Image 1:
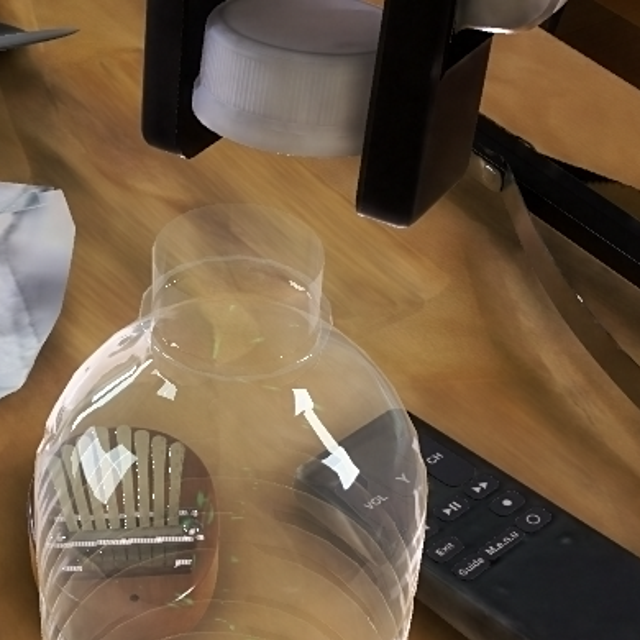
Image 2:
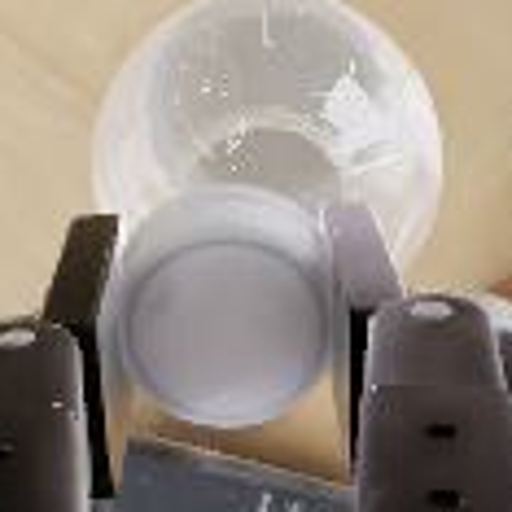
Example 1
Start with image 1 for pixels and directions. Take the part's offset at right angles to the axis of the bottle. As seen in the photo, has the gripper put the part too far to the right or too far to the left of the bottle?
It has put it too far to the right.
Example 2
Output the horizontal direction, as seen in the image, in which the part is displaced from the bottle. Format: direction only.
right
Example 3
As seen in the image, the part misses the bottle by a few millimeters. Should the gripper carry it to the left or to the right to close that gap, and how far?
To the left, 7.1 mm
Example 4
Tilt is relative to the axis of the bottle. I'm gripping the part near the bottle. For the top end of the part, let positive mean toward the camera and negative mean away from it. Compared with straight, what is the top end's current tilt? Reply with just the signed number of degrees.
-10
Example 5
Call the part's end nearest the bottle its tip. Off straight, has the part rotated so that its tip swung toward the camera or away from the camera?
Toward the camera
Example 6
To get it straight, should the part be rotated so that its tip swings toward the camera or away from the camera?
Away from the camera
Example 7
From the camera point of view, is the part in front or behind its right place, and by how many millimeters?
Behind, 3.2 mm
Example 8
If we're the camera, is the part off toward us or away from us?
away from us
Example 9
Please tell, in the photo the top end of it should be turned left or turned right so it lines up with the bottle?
left
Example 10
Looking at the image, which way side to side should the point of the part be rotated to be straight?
Right
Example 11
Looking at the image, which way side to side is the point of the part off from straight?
Left
